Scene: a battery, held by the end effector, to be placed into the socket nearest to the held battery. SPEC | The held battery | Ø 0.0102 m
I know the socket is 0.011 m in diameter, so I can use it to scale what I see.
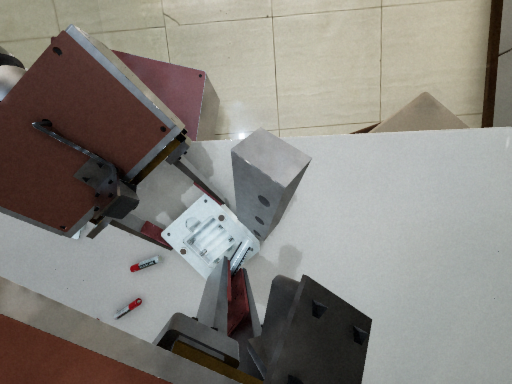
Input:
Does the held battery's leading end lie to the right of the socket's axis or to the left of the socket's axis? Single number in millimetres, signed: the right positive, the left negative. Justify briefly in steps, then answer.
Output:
Leading end at (249, 239), socket at (259, 220)
Gap along the axis ≈ 20.0 mm
Pushed straight in, it lands at (263, 222)
Its miss has a component of 4.3 px to the right
Scale that way ≈ 1.11 px/mm
Offset = 4.3 / 1.11 = 3.9 mm
Answer: 3.9
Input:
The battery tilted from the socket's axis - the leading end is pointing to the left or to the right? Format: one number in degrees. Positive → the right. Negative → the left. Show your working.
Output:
Leading end at (249, 239)
20 mm back along its center line: (235, 261)
If it were straight, that would be at (232, 258)
The difference has a component of 4.5 px to the right
At about 1.27 px/mm, that's 4.5 / 1.27 = 3.5 mm
Its tail end leans asin(3.5 / 20) = 10° that way, so its leading end points to the left
Answer: -10
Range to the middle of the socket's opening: 15.4 cm
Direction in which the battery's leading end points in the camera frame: [0.52, -0.80, 0.31]
